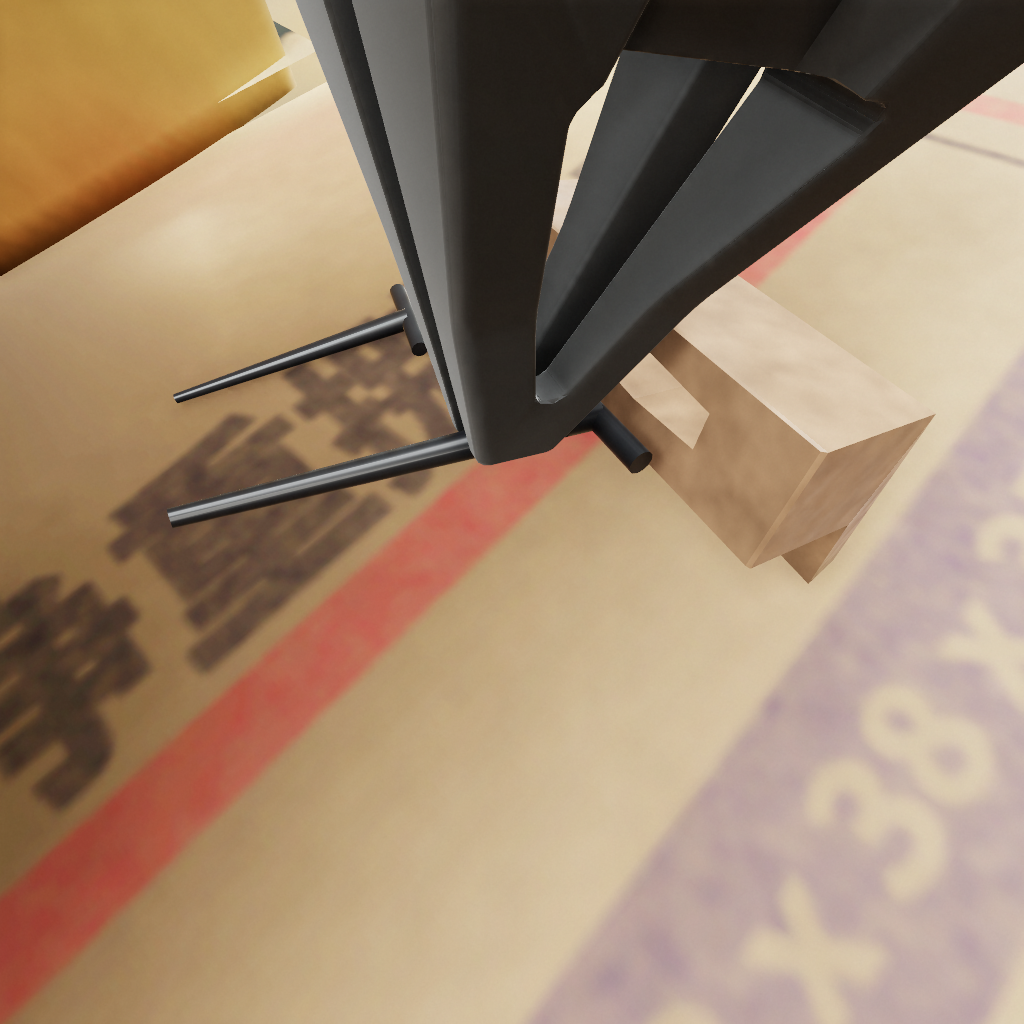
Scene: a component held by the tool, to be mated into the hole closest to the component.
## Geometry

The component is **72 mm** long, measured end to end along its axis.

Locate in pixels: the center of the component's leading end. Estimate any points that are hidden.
(604, 410)
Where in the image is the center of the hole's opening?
(641, 376)
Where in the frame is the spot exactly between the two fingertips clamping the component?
(503, 438)
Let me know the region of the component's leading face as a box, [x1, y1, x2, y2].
[560, 358, 655, 468]
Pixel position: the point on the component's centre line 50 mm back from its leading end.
(336, 477)
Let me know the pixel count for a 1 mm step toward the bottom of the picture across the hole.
5.8
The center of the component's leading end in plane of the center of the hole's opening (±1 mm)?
No
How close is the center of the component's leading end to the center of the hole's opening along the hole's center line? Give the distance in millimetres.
3.7 mm
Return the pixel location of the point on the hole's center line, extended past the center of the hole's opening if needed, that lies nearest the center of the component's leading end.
(624, 380)
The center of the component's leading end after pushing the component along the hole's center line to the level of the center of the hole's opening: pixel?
(620, 406)
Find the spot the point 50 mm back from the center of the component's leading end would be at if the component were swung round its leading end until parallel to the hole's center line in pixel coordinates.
(335, 480)
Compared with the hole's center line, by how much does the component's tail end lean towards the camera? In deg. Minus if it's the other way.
1
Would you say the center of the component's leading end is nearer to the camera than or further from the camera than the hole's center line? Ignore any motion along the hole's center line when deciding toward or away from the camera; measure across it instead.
Further
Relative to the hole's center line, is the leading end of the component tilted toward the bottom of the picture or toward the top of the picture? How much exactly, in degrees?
0 deg
